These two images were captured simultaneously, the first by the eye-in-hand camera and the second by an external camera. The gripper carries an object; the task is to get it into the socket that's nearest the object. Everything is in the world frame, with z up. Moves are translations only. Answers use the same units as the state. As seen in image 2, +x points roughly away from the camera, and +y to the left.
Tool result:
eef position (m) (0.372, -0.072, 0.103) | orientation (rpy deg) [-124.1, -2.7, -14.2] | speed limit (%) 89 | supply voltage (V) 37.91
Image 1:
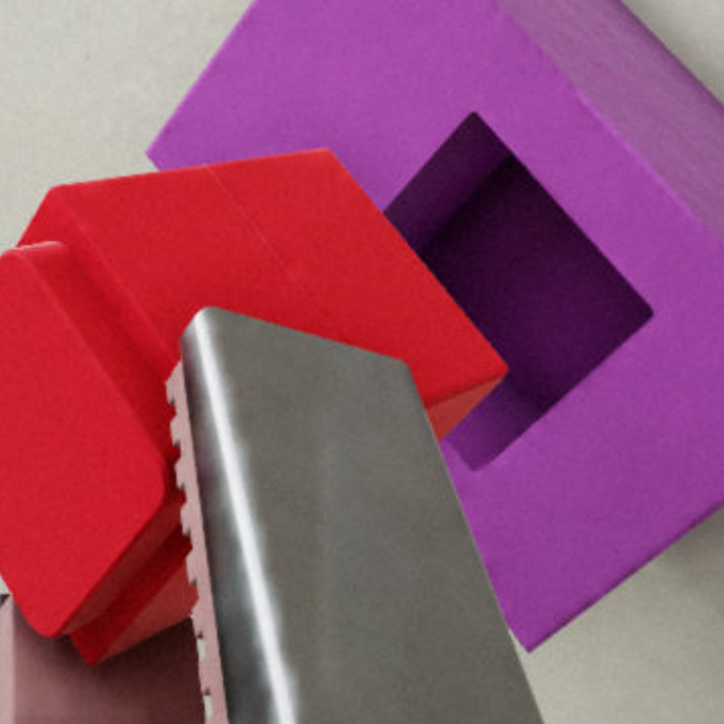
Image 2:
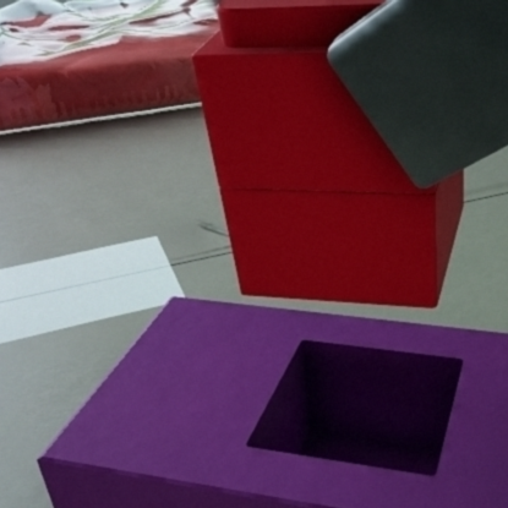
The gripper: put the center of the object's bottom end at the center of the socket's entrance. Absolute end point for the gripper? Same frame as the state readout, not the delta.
(0.372, -0.072, 0.070)
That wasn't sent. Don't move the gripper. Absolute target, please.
(0.372, -0.072, 0.103)
